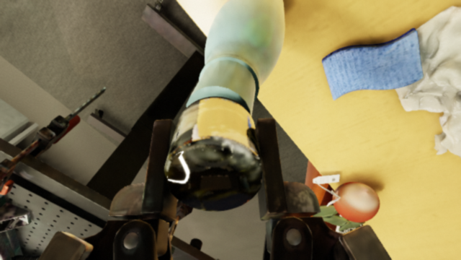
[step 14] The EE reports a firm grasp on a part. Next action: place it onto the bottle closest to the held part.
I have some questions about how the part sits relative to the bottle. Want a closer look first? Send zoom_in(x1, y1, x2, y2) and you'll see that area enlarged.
zoom_in(100, 70, 290, 260)
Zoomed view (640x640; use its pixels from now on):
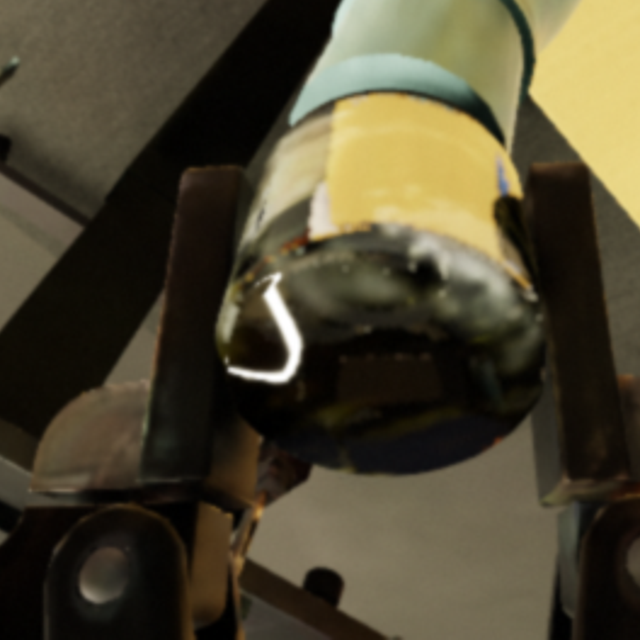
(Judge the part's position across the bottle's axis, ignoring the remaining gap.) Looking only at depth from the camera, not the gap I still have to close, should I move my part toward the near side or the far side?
Toward the near side.
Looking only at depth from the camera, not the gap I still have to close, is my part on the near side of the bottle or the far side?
It's on the far side.
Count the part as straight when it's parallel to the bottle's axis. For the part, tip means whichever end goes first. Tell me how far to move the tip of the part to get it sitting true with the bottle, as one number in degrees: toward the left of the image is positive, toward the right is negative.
-11°
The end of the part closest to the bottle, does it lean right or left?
It leans left.
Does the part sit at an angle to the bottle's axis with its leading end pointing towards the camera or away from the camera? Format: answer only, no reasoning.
Away
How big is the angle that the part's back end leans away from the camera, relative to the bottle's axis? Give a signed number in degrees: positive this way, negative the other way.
-7
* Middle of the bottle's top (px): (396,155)
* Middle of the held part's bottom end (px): (390,202)
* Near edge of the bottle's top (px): (430,61)
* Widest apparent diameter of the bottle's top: 224 px
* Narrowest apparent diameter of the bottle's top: 180 px
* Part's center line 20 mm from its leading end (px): (389,293)
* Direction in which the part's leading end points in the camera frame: [-0.05, -0.56, 0.83]
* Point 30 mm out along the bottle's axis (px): (342,302)
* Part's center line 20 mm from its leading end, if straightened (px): (356,299)
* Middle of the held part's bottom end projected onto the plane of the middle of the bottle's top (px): (395,186)
